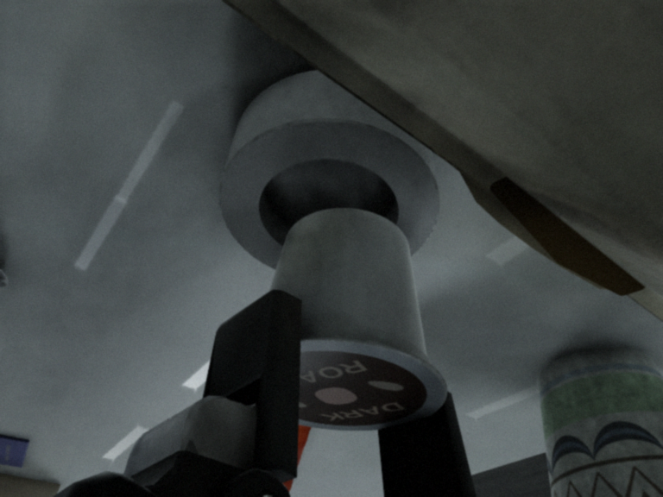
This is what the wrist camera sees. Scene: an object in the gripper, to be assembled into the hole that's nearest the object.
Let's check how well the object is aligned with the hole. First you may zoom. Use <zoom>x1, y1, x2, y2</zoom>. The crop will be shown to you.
<zoom>180, 70, 530, 420</zoom>
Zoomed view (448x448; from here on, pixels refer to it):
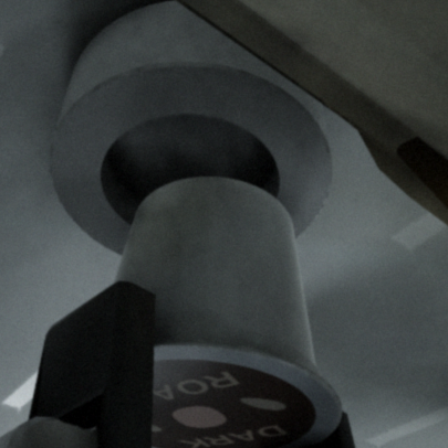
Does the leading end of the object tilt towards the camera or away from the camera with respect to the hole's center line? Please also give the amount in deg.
3° towards
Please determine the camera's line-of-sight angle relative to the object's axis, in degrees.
50
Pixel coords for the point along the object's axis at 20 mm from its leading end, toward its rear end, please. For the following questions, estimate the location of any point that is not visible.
(207, 303)
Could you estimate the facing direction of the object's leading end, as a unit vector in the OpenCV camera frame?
[0.07, -0.76, 0.64]
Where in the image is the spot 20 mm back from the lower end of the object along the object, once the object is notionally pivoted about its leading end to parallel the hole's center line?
(211, 301)
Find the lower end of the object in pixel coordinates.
(213, 231)
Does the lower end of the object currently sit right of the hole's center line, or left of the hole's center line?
Right
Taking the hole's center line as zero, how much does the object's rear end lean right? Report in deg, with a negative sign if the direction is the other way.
-2
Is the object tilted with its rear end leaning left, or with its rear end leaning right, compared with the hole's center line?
Left
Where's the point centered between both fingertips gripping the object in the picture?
(209, 361)
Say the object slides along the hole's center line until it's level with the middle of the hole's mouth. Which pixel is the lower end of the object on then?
(213, 219)
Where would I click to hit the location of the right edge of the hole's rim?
(279, 189)
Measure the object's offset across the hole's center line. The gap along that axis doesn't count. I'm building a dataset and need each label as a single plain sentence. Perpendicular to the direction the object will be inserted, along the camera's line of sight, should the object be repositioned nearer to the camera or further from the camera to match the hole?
It should be repositioned nearer to the camera.
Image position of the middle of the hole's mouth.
(189, 185)
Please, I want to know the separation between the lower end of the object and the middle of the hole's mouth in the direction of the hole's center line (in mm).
4.0
